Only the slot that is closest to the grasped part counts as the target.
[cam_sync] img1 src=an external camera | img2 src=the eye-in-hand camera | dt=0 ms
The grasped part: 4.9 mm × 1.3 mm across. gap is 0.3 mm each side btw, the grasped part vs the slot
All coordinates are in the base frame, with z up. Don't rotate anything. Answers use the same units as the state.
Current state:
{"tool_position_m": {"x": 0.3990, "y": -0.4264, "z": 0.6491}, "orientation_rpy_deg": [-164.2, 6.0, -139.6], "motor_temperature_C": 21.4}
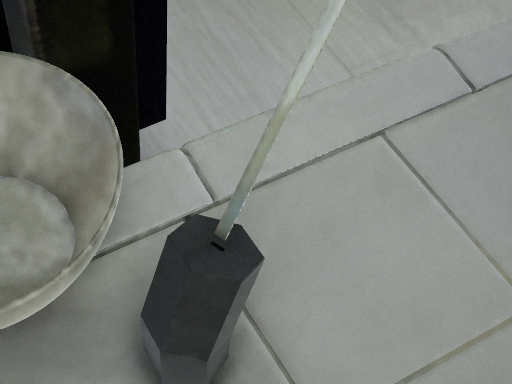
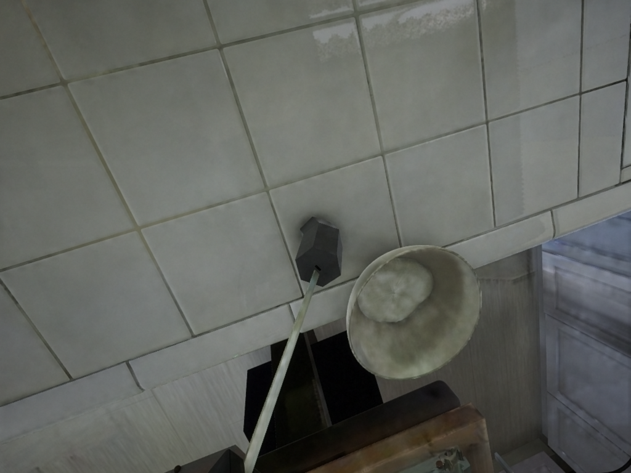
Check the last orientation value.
[-164.2, 6.0, -139.6]
